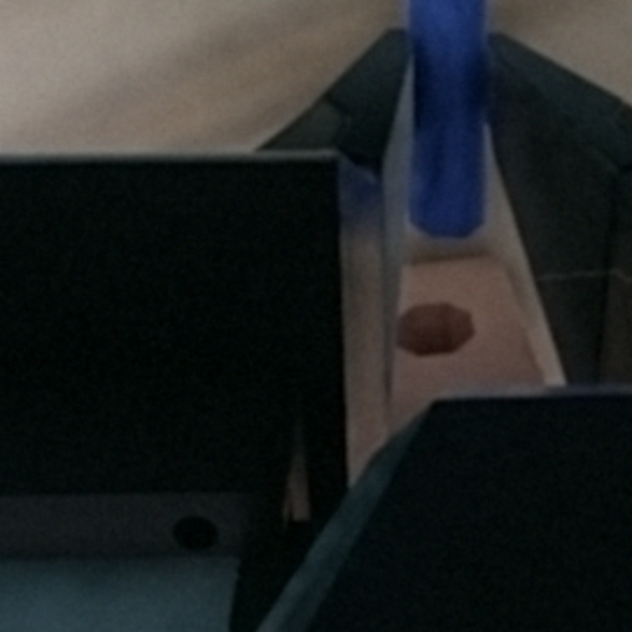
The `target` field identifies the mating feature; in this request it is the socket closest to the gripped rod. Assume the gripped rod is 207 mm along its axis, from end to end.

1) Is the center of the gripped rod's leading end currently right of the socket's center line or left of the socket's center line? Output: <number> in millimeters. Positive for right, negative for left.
4.9
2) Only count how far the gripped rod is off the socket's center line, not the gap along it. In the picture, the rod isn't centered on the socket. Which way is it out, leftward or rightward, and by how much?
Rightward, 4.9 mm
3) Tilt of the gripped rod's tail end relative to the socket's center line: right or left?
Right
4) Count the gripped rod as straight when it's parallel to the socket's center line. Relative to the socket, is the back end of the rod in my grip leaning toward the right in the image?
Yes
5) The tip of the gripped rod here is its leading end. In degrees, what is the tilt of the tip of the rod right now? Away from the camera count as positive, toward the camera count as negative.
+11°
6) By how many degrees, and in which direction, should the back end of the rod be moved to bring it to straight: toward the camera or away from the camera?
11°, away from the camera
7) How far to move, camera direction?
4.0 mm away from the camera.
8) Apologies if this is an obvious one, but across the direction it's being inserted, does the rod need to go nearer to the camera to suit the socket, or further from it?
further
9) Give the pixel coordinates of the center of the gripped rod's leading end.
(445, 214)
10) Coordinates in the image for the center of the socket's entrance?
(432, 327)
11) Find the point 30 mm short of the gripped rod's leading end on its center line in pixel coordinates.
(445, 56)
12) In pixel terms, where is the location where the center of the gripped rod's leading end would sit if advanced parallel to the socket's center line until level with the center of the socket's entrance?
(460, 339)
